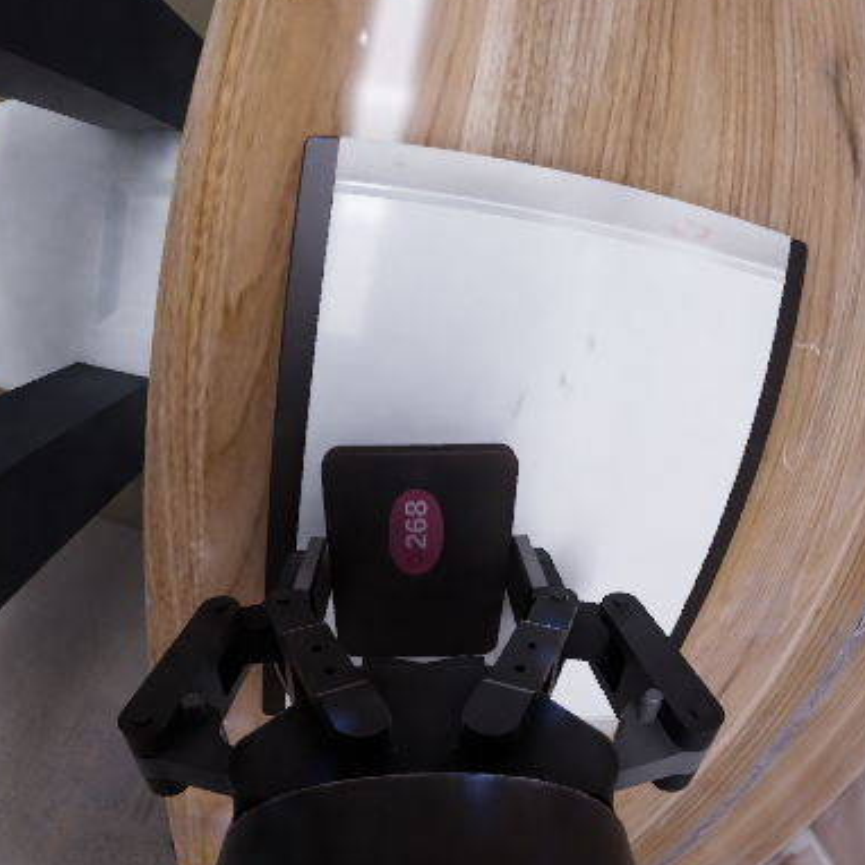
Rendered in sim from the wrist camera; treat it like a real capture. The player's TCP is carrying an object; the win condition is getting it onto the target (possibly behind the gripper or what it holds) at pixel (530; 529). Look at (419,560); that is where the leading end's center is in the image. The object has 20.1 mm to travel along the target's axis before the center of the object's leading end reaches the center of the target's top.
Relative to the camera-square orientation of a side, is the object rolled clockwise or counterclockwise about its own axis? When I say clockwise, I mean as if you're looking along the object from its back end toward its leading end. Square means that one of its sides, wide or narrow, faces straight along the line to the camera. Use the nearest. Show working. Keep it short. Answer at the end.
Across its leading end, its midline runs from (331,559) to (506,557)
Square to the camera, that would run from (331,561) to (506,554)
So it's rolled about 2° clockwise
=> clockwise
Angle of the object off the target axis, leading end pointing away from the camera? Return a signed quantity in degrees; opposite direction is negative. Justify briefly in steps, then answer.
If it were straight, the object would be seen about 34° from end-on
It's seen about 38° from end-on
Its back end leans 38 - 34 = 4° away from the camera, so its leading end points toward the camera
=> -4
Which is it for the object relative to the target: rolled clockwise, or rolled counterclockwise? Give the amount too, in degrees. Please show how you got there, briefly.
Across its leading end, its midline runs from (331,559) to (506,557)
Matched to the target, that would run from (331,548) to (503,567)
So it's rolled about 9° counterclockwise
=> 9° counterclockwise
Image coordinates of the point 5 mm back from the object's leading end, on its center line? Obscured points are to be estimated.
(419,568)
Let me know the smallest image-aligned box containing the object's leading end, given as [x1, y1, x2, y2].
[321, 441, 517, 646]
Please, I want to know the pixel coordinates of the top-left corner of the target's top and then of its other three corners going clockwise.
(304,131), (810,242), (632,732), (260,715)
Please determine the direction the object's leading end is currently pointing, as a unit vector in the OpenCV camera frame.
[0.05, -0.28, 0.96]
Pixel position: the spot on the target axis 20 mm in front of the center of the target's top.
(541,555)
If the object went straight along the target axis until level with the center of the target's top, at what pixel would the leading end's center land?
(417,532)
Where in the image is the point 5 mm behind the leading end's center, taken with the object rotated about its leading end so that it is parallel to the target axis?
(419,567)
